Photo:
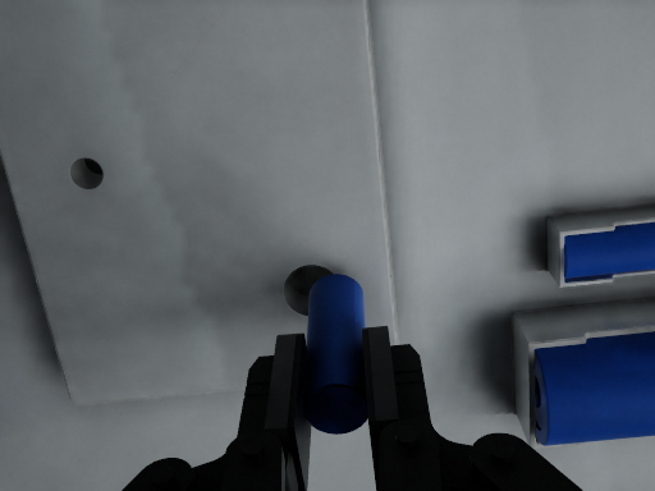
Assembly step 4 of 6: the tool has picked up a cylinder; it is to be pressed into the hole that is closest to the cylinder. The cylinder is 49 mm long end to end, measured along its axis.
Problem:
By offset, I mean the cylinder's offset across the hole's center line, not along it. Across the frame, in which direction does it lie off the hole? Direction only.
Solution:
right
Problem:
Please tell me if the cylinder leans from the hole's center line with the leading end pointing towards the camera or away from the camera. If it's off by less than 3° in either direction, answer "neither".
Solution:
towards
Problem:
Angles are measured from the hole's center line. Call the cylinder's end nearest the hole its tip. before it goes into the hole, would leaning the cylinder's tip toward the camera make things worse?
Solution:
yes
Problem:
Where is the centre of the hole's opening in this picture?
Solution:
(311, 291)
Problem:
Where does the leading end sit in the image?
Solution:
(336, 296)
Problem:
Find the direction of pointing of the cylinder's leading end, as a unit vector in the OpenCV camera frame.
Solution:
[0.01, -0.51, 0.86]
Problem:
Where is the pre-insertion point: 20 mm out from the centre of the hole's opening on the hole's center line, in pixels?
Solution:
(310, 322)
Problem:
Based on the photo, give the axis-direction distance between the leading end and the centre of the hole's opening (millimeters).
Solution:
3.4 mm
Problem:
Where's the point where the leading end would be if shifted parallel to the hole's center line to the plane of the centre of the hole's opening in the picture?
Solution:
(336, 291)
